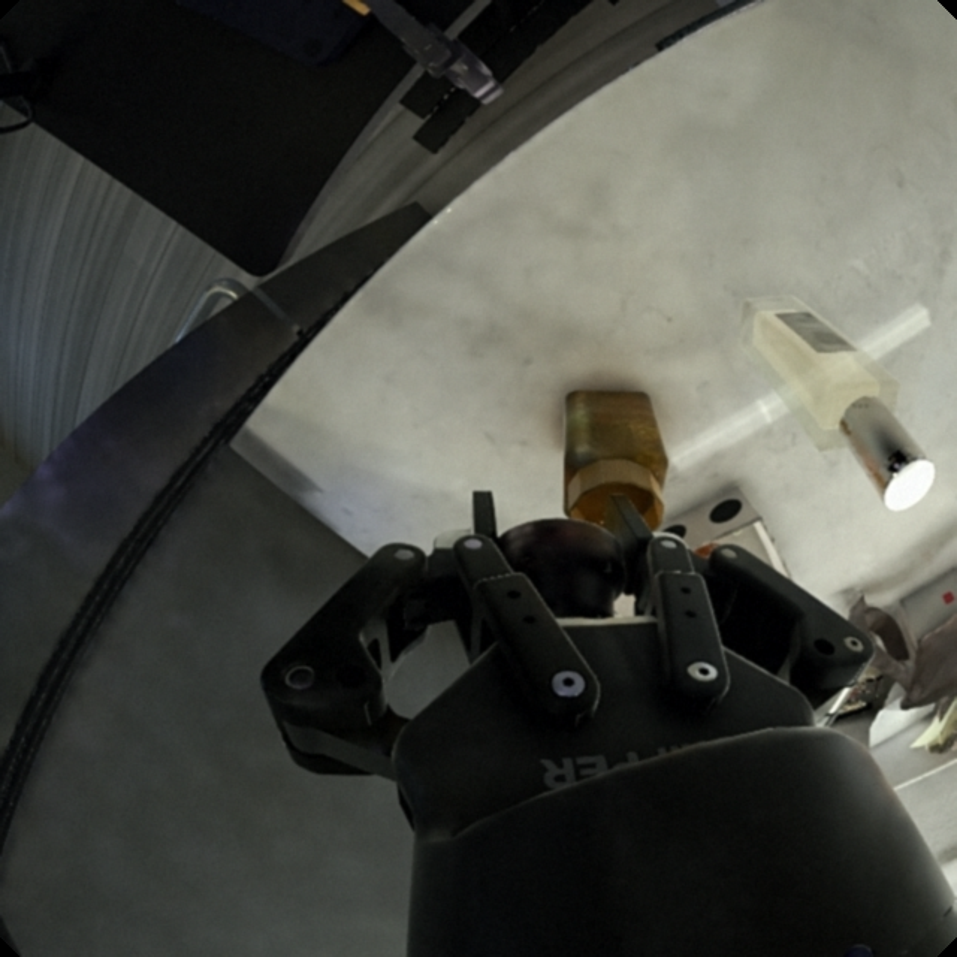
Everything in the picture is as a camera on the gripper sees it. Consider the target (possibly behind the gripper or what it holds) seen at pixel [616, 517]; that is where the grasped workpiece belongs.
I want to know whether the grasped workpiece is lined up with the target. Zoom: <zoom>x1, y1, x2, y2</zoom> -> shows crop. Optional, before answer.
<zoom>350, 330, 750, 730</zoom>
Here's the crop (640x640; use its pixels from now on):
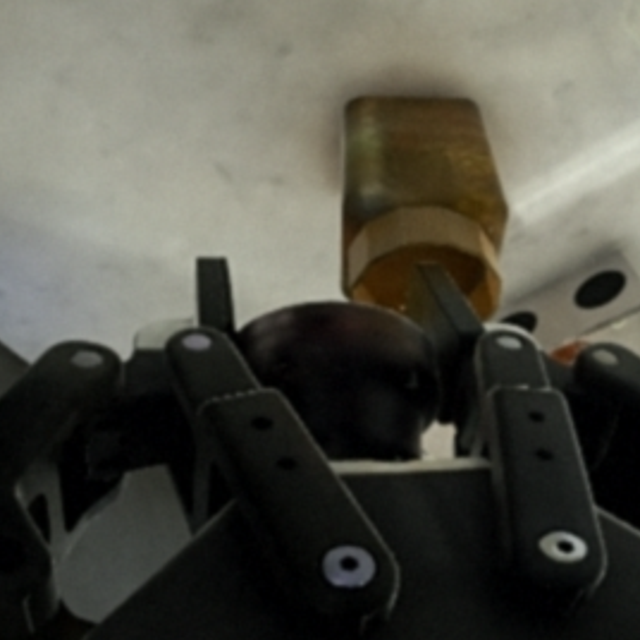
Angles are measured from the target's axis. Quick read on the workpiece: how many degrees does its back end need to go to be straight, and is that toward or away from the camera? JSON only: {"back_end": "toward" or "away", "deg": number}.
{"back_end": "toward", "deg": 4}
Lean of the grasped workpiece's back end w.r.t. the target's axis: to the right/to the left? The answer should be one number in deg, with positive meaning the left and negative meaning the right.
-3
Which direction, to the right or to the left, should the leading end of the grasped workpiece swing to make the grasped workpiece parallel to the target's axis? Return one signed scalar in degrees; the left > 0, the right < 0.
-3
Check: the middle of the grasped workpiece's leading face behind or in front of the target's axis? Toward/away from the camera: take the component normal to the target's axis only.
In front
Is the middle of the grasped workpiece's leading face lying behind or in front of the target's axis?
In front
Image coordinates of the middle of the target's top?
[425, 299]
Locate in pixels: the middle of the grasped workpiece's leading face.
[326, 360]
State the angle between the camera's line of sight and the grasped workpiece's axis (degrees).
54
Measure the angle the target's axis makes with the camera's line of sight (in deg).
46
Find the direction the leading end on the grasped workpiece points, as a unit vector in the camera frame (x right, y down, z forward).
[0.07, -0.69, 0.72]
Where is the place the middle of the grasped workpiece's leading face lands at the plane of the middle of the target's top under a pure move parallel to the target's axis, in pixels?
[327, 276]
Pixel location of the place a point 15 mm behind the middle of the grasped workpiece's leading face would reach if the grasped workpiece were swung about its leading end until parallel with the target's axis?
[325, 417]
